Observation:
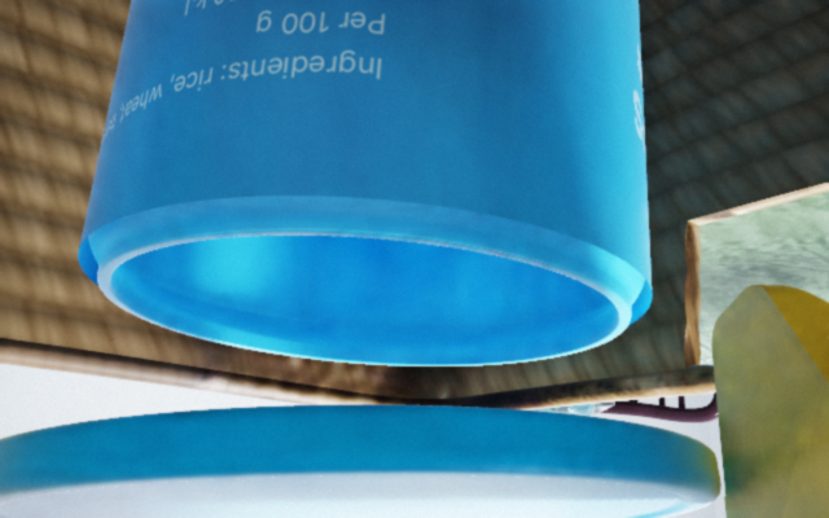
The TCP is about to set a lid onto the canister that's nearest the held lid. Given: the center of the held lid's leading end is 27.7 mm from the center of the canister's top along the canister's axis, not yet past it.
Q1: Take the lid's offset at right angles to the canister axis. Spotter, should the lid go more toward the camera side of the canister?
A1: No
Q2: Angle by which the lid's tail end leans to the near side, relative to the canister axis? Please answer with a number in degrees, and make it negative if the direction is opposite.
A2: +6
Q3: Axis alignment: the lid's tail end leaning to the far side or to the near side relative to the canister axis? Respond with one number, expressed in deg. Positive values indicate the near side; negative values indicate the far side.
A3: +6
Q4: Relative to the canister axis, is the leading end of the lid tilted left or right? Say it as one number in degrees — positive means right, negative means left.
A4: -4
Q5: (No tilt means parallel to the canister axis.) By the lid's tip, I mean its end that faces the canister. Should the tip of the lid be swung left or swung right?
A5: It should be swung right.
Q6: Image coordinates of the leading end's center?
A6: (351, 481)
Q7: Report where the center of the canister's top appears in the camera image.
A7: (367, 320)
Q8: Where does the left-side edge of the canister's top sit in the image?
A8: (107, 301)
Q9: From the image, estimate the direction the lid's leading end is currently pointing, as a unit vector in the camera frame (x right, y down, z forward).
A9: [-0.02, -0.91, 0.41]
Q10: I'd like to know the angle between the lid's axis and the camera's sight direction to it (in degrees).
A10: 83
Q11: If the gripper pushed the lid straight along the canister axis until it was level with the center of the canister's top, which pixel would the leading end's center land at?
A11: (366, 299)
